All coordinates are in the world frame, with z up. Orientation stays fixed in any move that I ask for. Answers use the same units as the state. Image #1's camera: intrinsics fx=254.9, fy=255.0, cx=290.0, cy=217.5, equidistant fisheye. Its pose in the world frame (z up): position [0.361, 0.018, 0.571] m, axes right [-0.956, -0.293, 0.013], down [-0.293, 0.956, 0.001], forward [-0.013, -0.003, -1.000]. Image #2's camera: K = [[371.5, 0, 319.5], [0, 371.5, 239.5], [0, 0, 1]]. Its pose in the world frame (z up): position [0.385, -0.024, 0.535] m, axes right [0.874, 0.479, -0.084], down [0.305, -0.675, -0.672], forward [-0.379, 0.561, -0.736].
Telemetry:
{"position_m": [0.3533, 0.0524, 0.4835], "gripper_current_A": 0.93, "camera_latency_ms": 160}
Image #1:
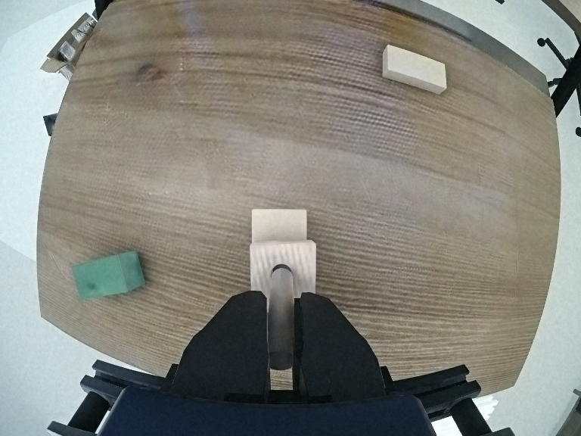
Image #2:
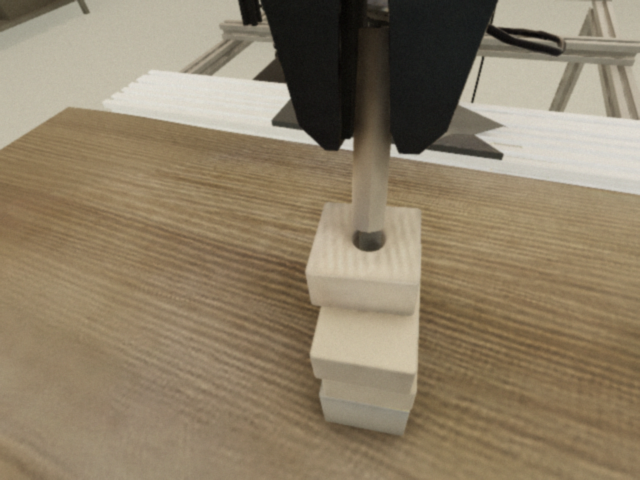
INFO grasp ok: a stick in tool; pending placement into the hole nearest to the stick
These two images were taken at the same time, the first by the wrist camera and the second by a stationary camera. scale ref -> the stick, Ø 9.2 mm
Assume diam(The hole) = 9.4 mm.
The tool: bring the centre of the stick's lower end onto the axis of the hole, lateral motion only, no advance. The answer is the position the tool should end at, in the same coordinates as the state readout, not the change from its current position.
[0.3536, 0.0527, 0.4835]
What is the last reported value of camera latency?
160 ms
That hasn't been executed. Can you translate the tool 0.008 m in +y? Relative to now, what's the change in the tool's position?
[0.0000, 0.0080, 0.0000]
